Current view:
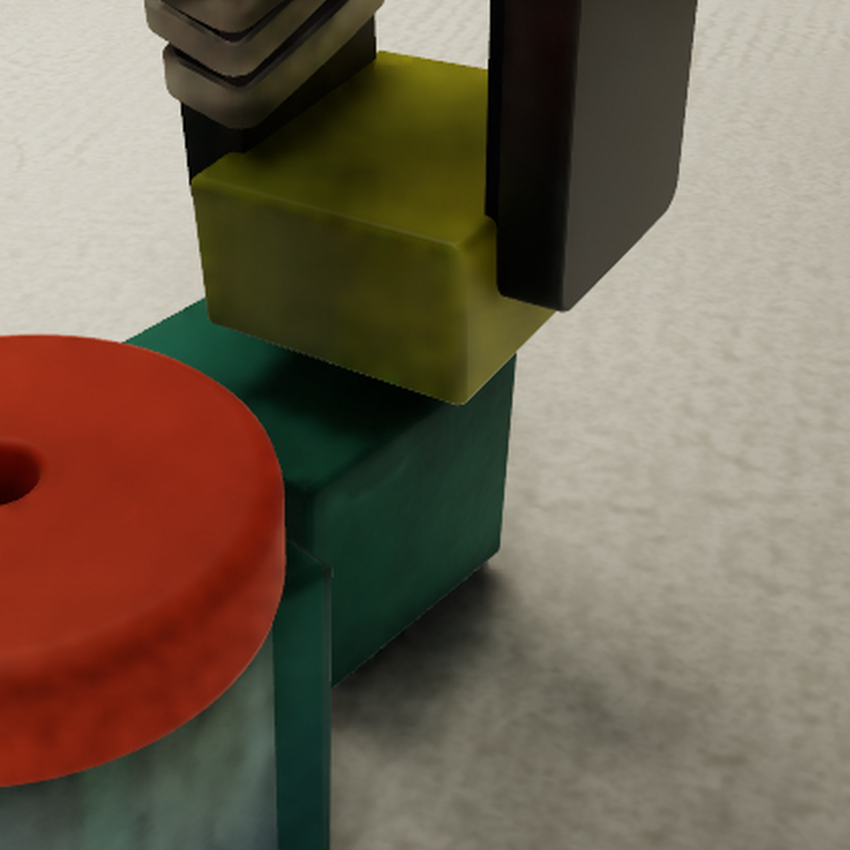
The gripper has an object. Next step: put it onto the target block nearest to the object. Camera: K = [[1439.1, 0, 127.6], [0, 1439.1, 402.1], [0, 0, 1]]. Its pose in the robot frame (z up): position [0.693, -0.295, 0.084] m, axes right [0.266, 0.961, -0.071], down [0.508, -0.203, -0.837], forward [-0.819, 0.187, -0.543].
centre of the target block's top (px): [291, 356]
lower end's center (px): [418, 284]
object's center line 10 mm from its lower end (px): [415, 187]
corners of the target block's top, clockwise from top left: [63, 369], [278, 251], [523, 343], [308, 494]
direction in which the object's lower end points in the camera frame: [0.14, 0.80, 0.58]
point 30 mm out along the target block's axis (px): [288, 56]
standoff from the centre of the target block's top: 8.7 mm
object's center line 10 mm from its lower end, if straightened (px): [422, 183]
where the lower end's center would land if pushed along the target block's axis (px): [414, 365]

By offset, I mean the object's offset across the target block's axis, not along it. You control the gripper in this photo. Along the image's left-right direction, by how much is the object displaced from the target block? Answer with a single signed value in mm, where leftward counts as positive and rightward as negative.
-11.6 mm

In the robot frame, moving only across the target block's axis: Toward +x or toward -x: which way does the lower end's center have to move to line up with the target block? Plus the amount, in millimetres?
5.9 mm -x

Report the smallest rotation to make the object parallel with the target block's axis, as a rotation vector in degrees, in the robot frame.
[-5, -2, 0]

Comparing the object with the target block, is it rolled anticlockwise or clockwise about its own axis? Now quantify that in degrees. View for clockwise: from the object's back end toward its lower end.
5 degrees anticlockwise

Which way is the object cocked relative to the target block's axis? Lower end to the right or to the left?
right

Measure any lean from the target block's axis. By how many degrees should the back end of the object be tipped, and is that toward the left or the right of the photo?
4°, toward the right.

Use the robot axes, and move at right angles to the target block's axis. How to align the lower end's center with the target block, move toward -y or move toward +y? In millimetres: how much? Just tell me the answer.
10.1 mm -y

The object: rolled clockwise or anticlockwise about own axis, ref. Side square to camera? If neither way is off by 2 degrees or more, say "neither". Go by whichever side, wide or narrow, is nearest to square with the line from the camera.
clockwise

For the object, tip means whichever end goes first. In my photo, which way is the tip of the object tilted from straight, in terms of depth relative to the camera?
Away from the camera

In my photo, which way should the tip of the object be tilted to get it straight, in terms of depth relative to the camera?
Toward the camera

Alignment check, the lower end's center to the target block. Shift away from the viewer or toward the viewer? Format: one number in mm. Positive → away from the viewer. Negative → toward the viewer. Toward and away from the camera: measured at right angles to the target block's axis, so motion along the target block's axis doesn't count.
1.4
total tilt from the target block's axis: 5 degrees
